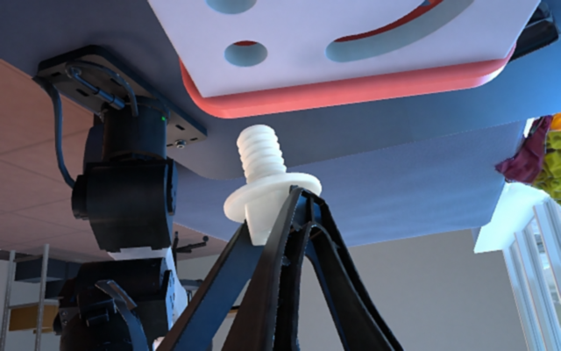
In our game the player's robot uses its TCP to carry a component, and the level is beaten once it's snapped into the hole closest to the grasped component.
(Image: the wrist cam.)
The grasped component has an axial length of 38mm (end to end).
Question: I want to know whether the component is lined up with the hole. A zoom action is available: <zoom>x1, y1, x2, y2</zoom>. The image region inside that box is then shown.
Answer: <zoom>110, 0, 410, 300</zoom>
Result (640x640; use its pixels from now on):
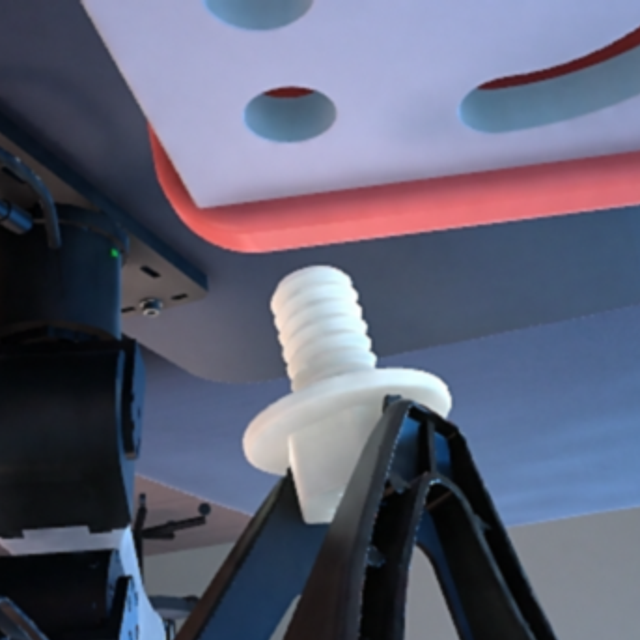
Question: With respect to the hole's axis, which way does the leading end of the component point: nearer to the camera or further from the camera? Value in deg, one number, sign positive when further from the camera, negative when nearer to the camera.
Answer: 5
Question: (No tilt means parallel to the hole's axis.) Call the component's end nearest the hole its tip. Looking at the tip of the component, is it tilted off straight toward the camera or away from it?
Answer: Away
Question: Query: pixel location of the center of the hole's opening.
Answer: (290, 116)
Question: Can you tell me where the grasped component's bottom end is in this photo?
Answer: (310, 283)
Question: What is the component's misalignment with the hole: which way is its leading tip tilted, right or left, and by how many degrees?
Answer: Left, 9 degrees
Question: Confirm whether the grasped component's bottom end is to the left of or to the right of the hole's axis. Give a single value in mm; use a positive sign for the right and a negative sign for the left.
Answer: 1.2
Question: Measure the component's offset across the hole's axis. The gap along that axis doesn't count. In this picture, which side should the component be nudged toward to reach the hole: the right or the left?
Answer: It should be nudged toward the left.
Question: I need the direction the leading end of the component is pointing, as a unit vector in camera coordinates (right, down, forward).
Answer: [-0.25, -0.88, 0.41]
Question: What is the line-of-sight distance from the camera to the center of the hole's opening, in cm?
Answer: 16.6 cm
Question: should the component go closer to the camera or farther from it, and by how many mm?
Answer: closer to the camera, 8.8 mm
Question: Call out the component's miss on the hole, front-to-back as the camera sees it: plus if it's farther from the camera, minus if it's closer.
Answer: +8.8 mm
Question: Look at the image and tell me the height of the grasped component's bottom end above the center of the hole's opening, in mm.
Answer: 26.7 mm
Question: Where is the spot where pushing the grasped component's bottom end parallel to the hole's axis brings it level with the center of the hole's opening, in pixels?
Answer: (299, 145)
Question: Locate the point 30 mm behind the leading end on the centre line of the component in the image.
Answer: (354, 447)
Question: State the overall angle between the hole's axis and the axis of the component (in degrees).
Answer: 11°
